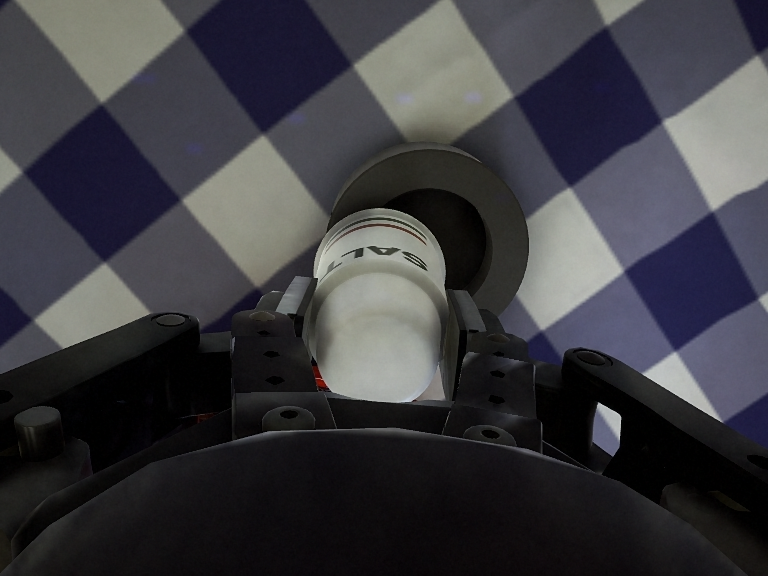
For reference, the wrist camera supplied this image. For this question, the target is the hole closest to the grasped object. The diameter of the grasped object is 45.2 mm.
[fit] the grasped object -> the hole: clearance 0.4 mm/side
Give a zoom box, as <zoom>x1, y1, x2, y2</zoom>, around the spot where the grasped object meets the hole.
<zoom>200, 150, 580, 530</zoom>
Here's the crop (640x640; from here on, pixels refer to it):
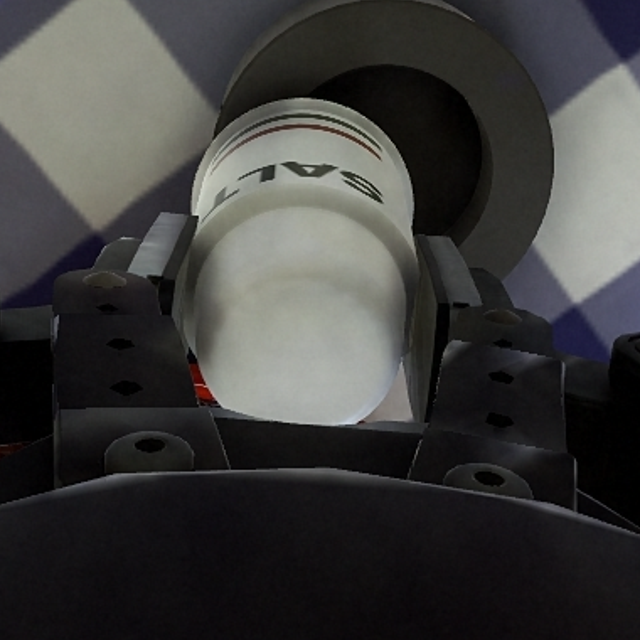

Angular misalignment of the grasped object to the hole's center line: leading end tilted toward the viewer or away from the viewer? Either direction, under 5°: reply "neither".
neither

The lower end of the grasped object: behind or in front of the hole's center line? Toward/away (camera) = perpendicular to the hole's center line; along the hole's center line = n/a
Behind

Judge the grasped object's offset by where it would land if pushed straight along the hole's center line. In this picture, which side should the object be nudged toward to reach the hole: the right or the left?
It should be nudged toward the right.

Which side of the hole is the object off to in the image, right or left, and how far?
Left, 17.4 mm

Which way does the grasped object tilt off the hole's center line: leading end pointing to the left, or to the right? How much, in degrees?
Right, 1°
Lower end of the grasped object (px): (302, 205)
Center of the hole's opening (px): (382, 175)
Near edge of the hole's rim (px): (363, 66)
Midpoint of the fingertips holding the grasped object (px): (300, 274)
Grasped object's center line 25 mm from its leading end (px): (301, 246)
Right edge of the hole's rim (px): (492, 153)
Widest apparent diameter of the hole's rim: 222 px
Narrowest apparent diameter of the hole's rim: 211 px
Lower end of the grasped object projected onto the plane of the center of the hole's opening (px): (302, 200)
